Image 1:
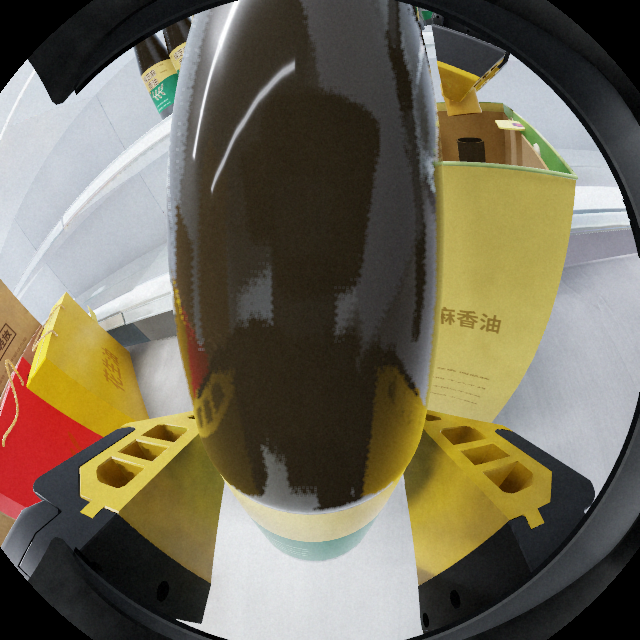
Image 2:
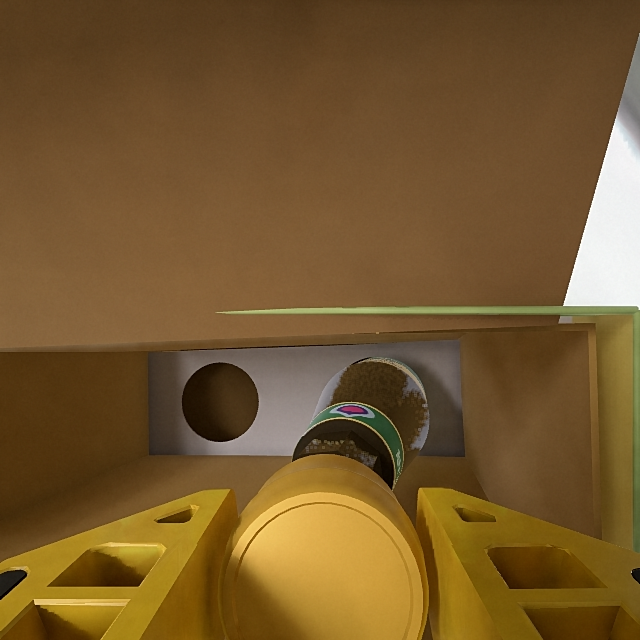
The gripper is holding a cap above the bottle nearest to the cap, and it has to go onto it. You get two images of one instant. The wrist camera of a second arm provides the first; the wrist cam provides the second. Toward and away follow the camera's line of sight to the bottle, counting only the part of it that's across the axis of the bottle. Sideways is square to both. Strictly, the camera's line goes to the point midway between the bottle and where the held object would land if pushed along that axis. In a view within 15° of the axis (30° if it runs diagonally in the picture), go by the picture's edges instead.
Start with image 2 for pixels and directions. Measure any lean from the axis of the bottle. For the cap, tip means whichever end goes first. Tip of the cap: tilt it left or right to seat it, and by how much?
Right by 5.3°
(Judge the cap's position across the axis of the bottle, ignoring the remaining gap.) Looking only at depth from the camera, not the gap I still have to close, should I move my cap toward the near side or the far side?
Toward the far side.
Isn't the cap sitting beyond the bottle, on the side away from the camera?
No
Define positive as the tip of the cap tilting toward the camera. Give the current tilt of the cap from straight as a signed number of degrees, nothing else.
-10.4
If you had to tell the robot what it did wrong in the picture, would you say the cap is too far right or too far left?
I'd say it's too far right.
